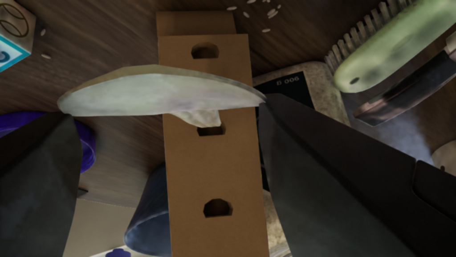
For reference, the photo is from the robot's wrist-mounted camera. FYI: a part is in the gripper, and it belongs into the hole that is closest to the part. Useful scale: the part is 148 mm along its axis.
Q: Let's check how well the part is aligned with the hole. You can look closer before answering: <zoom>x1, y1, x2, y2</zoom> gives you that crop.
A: <zoom>170, 80, 270, 180</zoom>
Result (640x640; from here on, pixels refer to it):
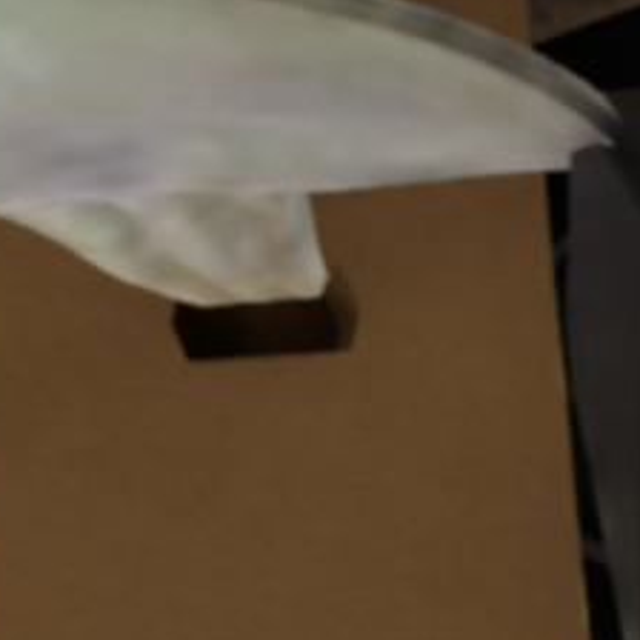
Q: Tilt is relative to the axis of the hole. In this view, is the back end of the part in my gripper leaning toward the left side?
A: Yes
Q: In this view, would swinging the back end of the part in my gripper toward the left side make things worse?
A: Yes
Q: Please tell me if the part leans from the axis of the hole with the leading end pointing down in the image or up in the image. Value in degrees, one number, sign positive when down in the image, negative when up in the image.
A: -7
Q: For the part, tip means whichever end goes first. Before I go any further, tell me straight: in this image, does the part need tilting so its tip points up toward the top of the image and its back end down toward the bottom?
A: No
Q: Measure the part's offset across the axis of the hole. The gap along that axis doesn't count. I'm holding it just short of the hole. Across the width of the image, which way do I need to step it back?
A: To the right.
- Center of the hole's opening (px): (265, 300)
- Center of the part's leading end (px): (261, 279)
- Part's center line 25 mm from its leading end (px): (236, 261)
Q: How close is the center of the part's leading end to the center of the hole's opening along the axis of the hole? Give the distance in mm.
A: Unclear from nearly end-on: probably 8 to 31 mm. A side view would settle it.
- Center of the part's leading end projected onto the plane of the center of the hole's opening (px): (244, 305)
